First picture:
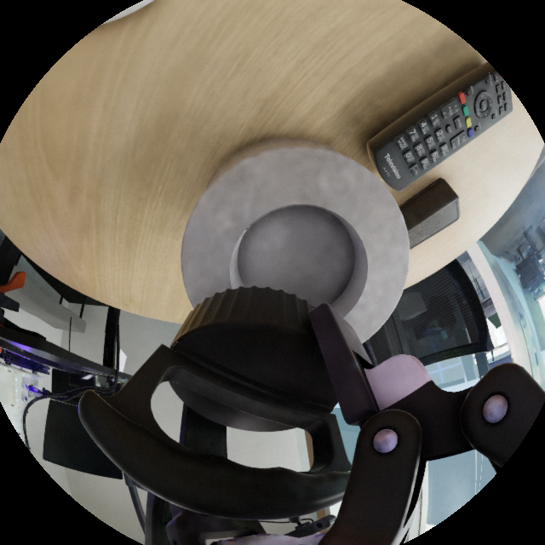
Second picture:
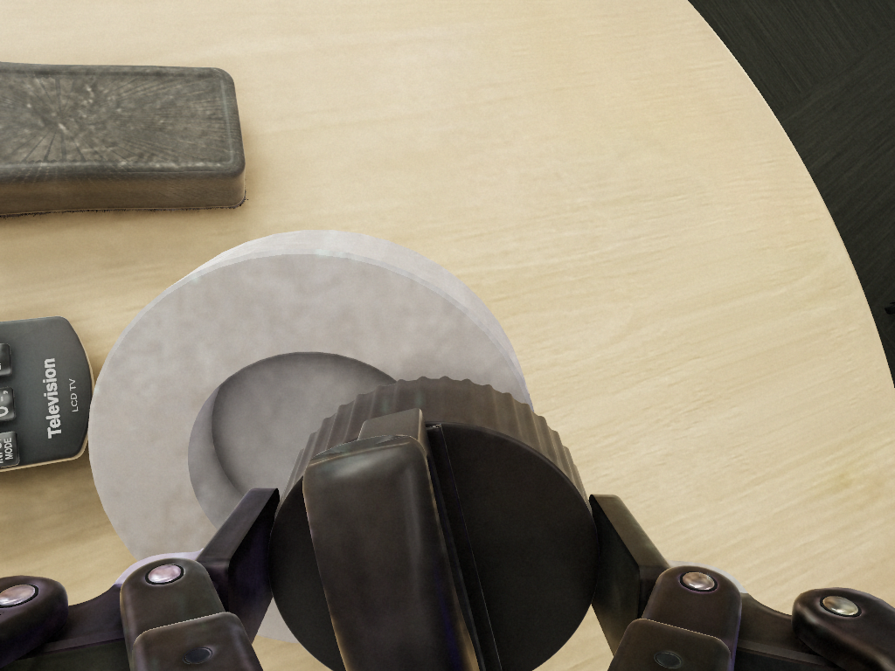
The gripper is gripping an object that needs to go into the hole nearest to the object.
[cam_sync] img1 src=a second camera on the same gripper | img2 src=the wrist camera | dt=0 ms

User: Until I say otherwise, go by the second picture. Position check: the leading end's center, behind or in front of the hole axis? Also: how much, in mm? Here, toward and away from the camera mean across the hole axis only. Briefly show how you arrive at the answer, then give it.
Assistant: The second picture: leading end at (434, 511), hole at (316, 470)
The first picture: leading end at (257, 355), hole at (301, 277)
Let g be the gap along the axis, d the offset away from the second picture's camera, and s the offset to the right in the second picture
s ≈ 31.0 mm
In the second picture it looks 1.3 mm out along the axis: 0.54 g + 0.83 d - 0.13 s = 1.3
In the first picture it looks 28.6 mm out along the axis: 0.4 g - 0.87 d + 0.28 s = 28.6
Solving: g = 26.4 mm, d = -10.8 mm
Final answer: 10.8 mm in front
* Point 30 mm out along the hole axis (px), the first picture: (309, 309)
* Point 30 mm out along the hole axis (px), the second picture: (293, 539)
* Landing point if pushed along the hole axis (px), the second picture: (435, 454)
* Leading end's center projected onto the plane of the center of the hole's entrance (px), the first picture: (261, 321)

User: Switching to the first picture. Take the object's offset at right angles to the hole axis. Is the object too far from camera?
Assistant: Yes

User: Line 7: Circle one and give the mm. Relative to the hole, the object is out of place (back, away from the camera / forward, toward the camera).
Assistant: Back, away from the camera, 25.7 mm
